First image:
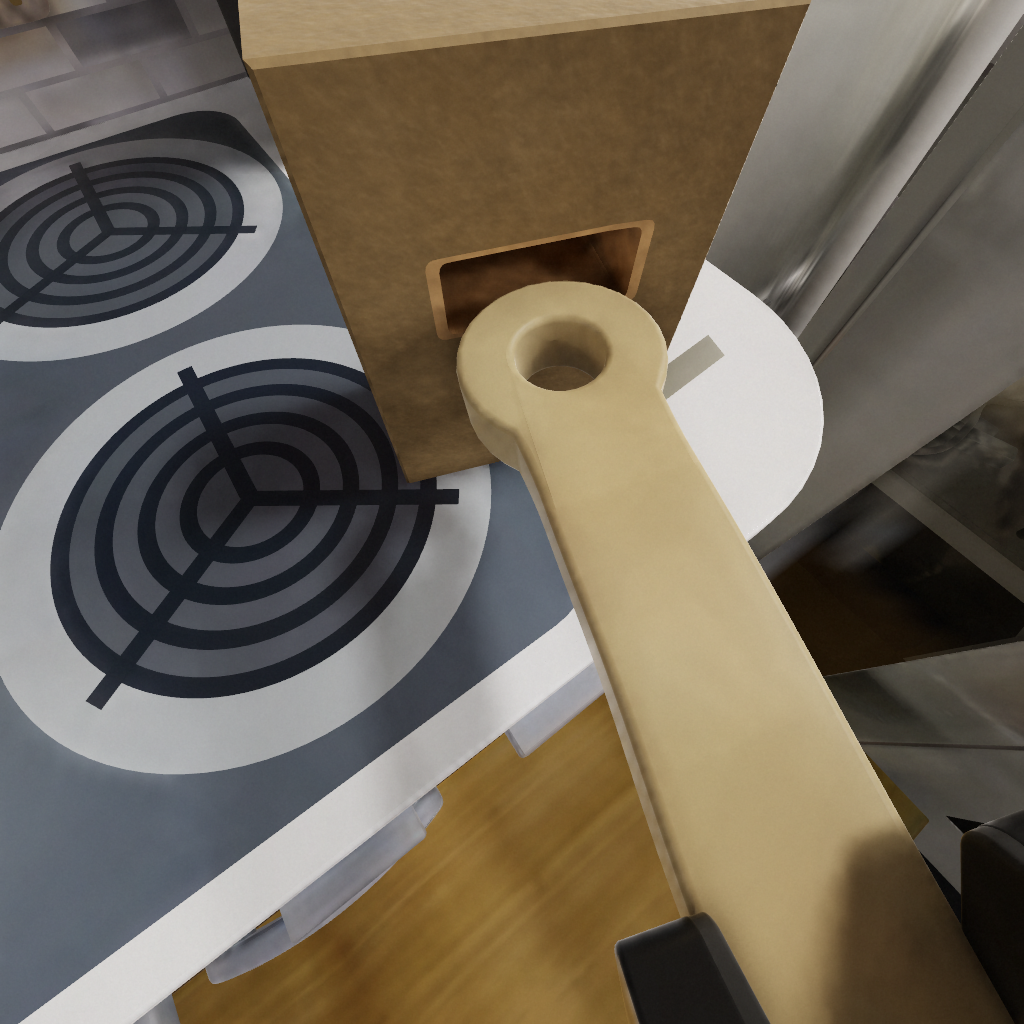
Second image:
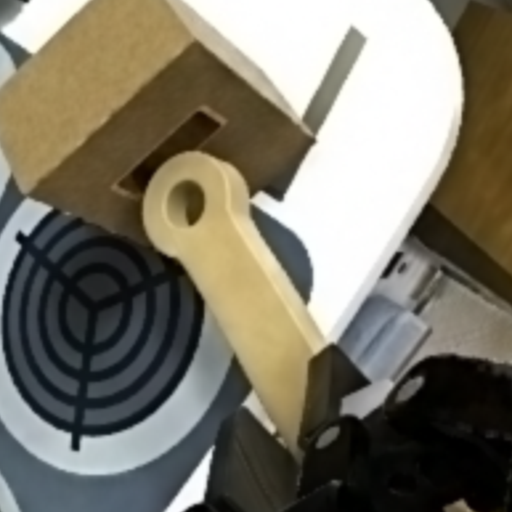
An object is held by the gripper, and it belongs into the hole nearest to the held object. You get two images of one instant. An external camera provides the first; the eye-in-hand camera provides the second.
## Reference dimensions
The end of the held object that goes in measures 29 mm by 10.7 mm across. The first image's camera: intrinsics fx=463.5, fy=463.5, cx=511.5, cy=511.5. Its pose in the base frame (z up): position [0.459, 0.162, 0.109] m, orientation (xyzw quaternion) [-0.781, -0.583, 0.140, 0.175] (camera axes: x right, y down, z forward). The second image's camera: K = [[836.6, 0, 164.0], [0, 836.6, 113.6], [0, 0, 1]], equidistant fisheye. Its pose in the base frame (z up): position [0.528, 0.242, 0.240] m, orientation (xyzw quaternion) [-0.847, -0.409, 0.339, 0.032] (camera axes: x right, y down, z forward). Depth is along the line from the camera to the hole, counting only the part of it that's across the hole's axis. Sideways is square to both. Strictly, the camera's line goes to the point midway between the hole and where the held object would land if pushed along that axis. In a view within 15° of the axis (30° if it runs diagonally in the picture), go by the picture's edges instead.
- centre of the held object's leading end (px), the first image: (528, 310)
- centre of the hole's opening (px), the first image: (541, 283)
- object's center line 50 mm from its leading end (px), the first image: (658, 603)
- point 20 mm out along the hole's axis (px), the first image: (585, 377)
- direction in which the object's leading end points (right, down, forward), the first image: [-0.27, -0.85, 0.44]
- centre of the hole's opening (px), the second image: (169, 154)
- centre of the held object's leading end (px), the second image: (171, 169)
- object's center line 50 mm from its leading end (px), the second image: (257, 312)
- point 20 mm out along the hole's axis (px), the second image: (202, 208)
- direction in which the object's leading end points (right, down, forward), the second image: [-0.42, -0.67, 0.62]
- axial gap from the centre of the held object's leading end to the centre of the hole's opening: 2.1 mm
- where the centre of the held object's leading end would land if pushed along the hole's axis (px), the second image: (167, 164)
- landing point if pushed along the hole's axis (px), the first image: (525, 301)
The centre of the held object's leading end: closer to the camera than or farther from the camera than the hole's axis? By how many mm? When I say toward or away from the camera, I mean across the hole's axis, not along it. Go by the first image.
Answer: farther, 1.7 mm
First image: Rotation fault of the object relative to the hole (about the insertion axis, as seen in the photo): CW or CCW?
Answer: CCW
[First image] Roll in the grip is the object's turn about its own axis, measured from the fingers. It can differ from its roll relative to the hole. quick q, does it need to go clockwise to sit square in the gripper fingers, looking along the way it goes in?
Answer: yes
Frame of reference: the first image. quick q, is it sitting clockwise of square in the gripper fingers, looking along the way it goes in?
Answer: no
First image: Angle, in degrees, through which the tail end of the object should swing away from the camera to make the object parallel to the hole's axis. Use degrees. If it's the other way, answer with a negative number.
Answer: 1
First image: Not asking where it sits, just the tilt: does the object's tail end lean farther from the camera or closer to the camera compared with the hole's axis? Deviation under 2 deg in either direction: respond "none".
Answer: none
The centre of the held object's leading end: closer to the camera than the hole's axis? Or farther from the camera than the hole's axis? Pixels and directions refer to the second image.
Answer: farther
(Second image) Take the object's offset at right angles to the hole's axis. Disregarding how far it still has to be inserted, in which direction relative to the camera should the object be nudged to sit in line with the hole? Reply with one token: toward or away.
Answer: toward
